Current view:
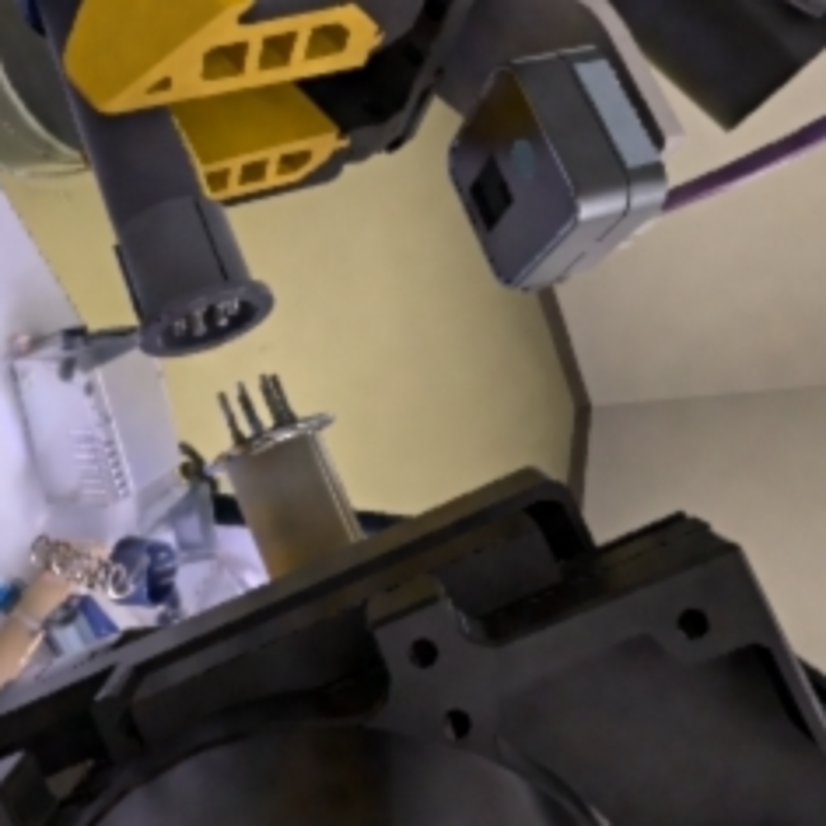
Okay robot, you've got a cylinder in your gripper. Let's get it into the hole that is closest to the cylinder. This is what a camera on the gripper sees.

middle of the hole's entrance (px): (208, 325)
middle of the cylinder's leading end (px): (245, 385)
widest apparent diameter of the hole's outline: 101 px
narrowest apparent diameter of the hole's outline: 35 px
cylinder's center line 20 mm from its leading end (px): (282, 474)
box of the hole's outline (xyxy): [159, 300, 255, 348]
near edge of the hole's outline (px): (201, 308)
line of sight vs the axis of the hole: 70°
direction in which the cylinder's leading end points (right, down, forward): [-0.39, -0.90, 0.22]
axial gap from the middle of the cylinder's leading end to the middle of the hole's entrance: 14 mm
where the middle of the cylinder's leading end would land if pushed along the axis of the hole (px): (223, 327)
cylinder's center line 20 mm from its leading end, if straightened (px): (278, 475)
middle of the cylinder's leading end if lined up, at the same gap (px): (230, 385)
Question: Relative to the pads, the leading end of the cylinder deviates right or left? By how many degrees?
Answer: 0°
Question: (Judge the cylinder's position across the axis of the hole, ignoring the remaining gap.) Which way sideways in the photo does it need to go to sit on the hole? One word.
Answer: left
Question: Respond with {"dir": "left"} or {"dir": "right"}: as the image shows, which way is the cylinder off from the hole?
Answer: {"dir": "right"}
